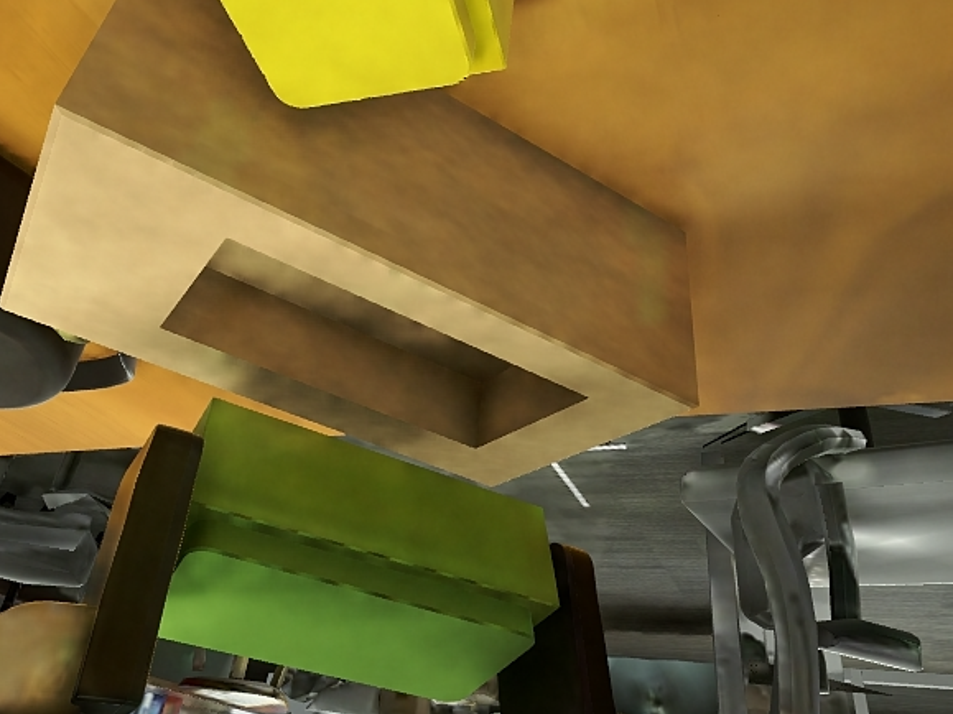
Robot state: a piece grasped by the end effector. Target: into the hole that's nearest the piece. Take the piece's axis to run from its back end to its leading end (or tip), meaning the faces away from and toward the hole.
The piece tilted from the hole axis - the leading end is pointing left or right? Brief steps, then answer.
Leading end at x=349, y=505
20 mm back along its center line: x=344, y=611
If it were straight, that would be at x=327, y=622
The difference has a component of 14.3 px right
At about 6.11 px/mm, that's 14.3 / 6.11 = 2.3 mm
Its back end leans asin(2.3 / 20) = 7° that way, so its leading end points left
=> left
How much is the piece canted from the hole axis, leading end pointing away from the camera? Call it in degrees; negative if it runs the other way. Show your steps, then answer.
If it were straight, the piece would be seen about 72° from end-on
It's seen about 55° from end-on
Its back end leans 72 - 55 = 17° toward the camera, so its leading end points away from the camera
=> 17
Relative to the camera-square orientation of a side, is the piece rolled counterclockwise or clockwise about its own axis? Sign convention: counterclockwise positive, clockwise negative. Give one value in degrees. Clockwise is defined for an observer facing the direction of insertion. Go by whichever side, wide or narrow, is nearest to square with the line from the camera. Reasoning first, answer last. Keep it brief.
Across its leading end, its midline runs from x=178, y=453 to x=496, y=550
Square to the camera, that would run from x=170, y=500 to x=522, y=510
So it's rolled about 25° clockwise
=> -25
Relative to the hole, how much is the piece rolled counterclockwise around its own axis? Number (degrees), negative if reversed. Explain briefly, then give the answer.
Across its leading end, its midline runs from x=178, y=453 to x=496, y=550
Matched to the hole, that would run from x=182, y=447 to x=491, y=554
So it's rolled about 3° counterclockwise
=> 3
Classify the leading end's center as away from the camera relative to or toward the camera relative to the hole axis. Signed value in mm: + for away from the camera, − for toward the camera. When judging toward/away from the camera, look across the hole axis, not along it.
25.2
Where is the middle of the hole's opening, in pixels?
x=374, y=362
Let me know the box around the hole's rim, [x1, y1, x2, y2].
[159, 236, 589, 449]
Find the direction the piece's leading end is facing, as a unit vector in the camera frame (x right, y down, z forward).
[-0.03, -0.62, 0.78]
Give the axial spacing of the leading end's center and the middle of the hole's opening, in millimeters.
16.2 mm
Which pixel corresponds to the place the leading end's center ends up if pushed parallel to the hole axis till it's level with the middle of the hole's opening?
x=364, y=423
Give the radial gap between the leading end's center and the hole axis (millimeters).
25.2 mm
